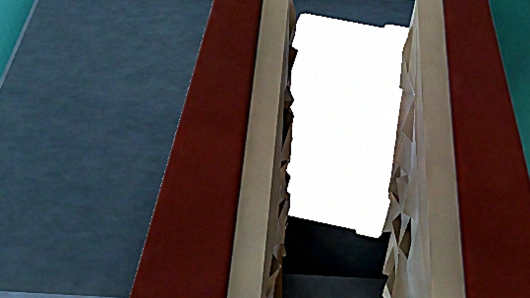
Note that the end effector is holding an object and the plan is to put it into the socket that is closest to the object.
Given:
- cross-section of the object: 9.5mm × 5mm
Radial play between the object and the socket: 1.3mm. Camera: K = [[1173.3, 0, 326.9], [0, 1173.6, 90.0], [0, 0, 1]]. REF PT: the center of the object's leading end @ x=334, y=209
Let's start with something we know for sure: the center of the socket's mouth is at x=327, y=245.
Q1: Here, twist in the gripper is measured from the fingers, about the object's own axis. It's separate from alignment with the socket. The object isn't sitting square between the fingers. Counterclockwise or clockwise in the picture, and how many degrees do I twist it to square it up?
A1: Counterclockwise, 11°

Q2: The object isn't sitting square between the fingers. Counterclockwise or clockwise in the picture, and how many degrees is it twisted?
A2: Clockwise, 11°

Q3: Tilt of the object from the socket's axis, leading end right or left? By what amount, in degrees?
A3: Left, 1°

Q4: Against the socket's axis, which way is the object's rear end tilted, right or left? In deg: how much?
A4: Right, 1°

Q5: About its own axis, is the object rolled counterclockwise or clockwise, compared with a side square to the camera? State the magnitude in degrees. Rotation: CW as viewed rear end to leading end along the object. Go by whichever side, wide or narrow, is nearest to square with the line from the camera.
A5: Clockwise, 9°

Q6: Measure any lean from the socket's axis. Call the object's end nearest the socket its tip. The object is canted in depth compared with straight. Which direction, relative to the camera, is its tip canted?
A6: Away from the camera

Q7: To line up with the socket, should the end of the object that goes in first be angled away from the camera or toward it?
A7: toward

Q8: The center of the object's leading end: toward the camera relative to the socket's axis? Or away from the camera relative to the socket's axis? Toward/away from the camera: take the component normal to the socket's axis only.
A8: Away

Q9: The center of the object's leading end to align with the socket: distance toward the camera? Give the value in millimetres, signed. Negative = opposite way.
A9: 4.4

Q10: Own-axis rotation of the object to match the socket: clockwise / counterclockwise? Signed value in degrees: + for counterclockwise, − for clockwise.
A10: 11

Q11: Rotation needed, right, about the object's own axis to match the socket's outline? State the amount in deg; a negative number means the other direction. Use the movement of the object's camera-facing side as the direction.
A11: 11

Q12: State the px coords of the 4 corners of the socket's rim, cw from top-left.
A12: x=262, y=212, x=394, y=219, x=396, y=279, x=256, y=272

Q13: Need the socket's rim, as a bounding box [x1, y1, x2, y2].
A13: [256, 212, 396, 279]

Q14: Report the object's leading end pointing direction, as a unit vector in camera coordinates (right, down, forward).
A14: [-0.06, 0.76, 0.65]

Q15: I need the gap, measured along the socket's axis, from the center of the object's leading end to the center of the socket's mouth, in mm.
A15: 0.3 mm

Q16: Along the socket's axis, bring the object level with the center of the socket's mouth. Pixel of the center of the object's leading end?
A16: x=334, y=212

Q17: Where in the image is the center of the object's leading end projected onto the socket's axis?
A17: x=327, y=242

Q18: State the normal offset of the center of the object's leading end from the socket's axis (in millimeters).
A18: 4.4 mm
